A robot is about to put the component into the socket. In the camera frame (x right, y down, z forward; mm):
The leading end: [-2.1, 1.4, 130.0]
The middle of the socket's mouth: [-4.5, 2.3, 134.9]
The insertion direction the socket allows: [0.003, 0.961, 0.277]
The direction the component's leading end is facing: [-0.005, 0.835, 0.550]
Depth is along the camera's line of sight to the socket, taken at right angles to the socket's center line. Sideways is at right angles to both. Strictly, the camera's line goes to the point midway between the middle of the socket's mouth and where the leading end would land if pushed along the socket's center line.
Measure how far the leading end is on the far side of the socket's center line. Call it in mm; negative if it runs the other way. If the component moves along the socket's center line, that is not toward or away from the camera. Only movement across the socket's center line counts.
-5
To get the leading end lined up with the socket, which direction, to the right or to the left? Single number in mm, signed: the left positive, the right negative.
2
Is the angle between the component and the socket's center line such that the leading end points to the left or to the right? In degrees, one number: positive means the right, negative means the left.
0.0
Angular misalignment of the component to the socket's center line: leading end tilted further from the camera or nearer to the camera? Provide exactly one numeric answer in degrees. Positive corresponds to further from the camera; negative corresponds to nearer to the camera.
17.3
